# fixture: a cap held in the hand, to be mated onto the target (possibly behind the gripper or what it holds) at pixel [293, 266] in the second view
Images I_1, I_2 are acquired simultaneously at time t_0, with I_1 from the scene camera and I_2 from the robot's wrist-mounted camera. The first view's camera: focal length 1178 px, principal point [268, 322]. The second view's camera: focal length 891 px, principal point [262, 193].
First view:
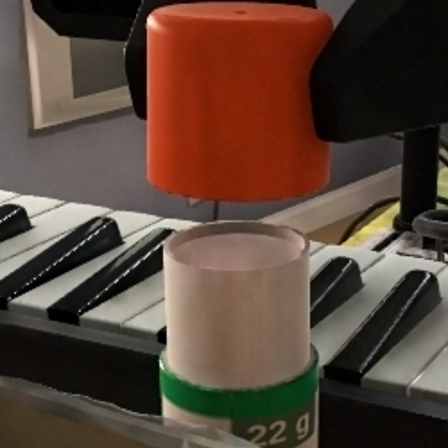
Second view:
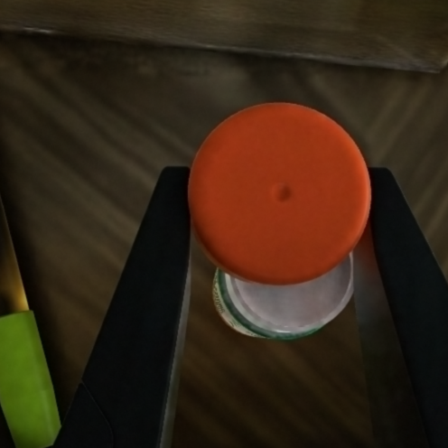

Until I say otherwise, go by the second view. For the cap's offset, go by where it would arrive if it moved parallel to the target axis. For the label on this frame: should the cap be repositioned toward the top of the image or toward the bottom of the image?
Bottom
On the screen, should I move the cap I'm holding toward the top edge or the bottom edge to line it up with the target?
bottom
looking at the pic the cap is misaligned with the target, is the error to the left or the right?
to the left
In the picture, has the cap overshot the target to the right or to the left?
It has overshot to the left.
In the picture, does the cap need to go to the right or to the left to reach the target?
It needs to go to the right.
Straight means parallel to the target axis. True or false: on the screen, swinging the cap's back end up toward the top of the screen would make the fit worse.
False
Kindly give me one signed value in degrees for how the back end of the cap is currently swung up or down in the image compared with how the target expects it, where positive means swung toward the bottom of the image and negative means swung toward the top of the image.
+3.5°
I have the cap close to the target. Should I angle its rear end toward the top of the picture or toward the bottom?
Top
